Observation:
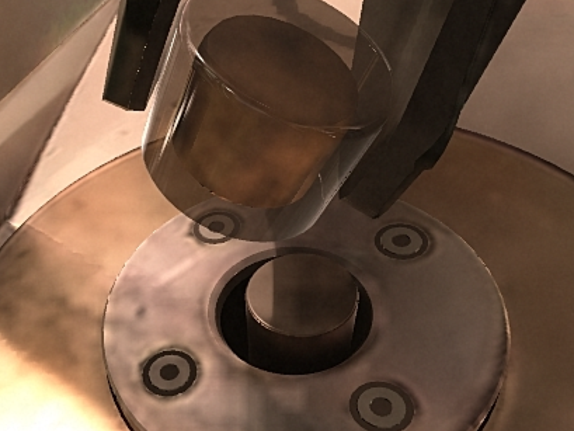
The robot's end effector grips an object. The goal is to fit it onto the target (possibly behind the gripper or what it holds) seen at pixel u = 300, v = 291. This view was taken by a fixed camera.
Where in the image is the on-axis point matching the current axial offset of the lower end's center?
[308, 145]
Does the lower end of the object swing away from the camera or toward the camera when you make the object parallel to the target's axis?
Toward
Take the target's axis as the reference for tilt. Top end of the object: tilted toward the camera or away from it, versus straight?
Toward
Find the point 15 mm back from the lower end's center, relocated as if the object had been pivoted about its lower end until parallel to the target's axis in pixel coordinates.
[227, 50]
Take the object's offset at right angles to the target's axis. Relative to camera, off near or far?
Near
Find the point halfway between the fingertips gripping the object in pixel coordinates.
[305, 58]
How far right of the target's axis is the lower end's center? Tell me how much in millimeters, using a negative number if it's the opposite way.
-9.2
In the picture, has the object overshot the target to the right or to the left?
It has overshot to the left.
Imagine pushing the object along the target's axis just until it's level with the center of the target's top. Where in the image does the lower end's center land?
[244, 308]
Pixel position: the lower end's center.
[234, 167]
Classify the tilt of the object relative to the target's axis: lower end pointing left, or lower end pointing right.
Left
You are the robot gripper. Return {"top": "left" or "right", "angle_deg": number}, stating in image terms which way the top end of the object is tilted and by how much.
{"top": "right", "angle_deg": 25}
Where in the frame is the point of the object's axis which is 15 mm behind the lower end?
[287, 62]
